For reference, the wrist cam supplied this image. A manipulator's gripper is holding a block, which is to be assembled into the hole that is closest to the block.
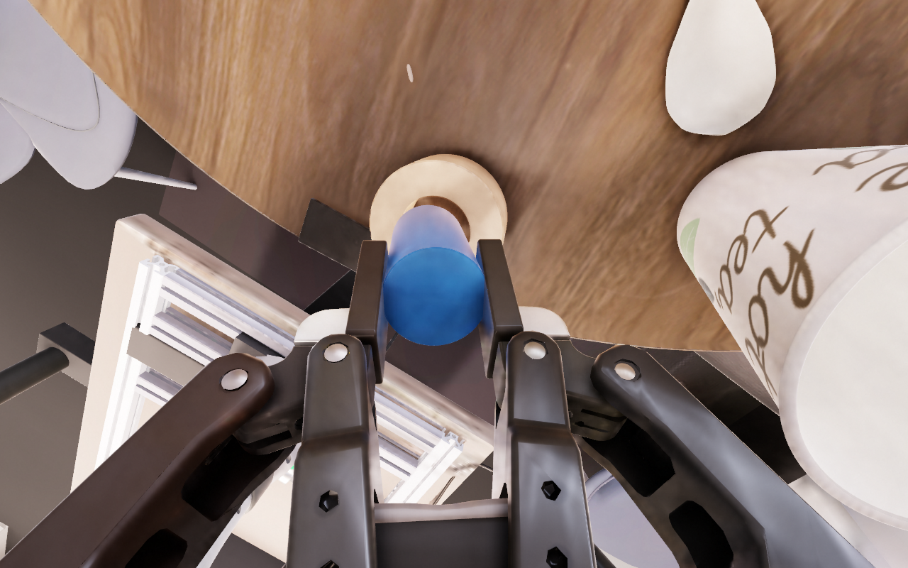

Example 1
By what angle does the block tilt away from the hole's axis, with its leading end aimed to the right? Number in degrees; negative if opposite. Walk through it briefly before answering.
Leading end at (428, 240)
50 mm back along its center line: (433, 286)
If it were straight, that would be at (388, 289)
The difference has a component of 44.3 px to the right
At about 3.26 px/mm, that's 44.3 / 3.26 = 13.6 mm
Its tail end leans asin(13.6 / 50) = 16° that way, so its leading end points to the left
Answer: -16
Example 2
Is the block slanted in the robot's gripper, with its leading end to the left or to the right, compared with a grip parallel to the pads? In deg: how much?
left, 1°
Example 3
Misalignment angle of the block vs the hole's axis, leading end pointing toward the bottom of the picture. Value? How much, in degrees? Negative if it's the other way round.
1
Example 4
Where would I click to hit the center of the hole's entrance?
(434, 232)
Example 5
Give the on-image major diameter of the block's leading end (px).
71 px
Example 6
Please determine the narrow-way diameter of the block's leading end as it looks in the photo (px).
69 px
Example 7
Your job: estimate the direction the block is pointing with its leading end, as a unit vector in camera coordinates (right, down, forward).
[-0.10, -0.37, 0.92]
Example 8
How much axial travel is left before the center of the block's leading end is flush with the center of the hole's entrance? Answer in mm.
12.4 mm
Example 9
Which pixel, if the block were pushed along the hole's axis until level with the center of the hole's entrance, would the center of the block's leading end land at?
(434, 232)
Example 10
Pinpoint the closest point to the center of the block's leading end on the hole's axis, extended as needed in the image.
(427, 240)
